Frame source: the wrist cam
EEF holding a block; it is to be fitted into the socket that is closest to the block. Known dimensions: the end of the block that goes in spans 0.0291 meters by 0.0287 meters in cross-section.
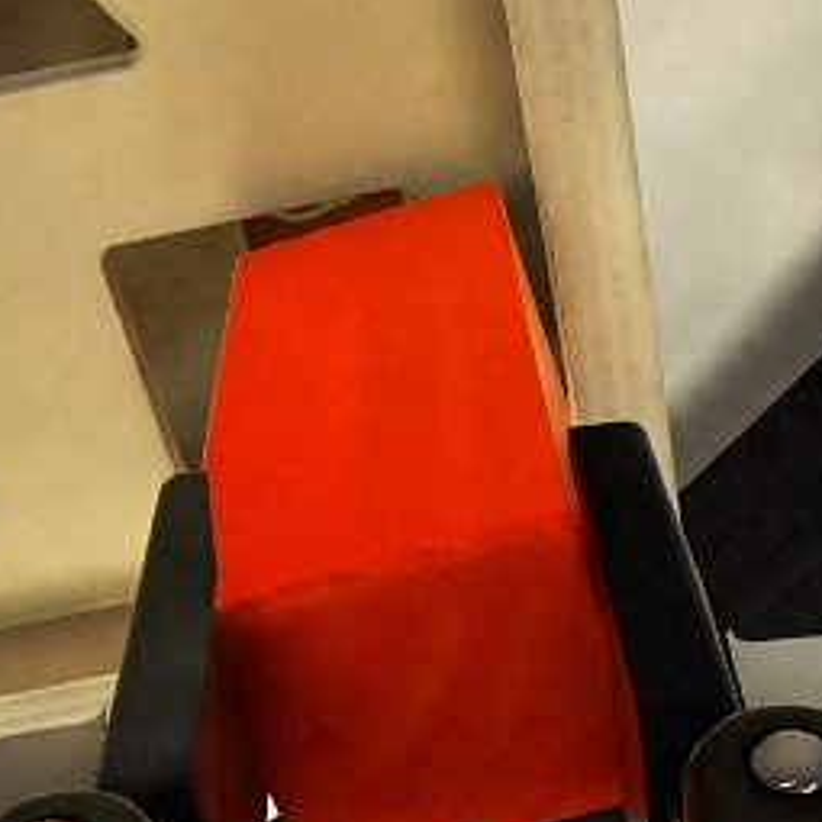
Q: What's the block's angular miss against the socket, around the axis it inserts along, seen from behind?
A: 6.9 degrees counterclockwise
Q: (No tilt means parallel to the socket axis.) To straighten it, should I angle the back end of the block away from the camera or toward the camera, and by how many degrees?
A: Away from the camera, 3.6 degrees
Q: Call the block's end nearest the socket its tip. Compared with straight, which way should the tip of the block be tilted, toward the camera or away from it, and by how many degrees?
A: Toward the camera, 3.6°
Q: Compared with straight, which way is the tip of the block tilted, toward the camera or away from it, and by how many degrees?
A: Away from the camera, 3.6°
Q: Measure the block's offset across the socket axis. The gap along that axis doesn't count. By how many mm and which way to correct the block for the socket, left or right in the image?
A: 12.9 mm left
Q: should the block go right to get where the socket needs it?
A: no
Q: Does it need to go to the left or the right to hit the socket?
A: left
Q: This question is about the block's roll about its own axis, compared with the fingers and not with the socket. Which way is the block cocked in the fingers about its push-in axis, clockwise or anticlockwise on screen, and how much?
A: anticlockwise, 11.1°
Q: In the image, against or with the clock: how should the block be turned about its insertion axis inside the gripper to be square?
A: with the clock
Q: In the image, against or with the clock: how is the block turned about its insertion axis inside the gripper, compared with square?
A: against the clock
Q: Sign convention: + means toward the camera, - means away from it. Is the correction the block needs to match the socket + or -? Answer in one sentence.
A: The correction is -.
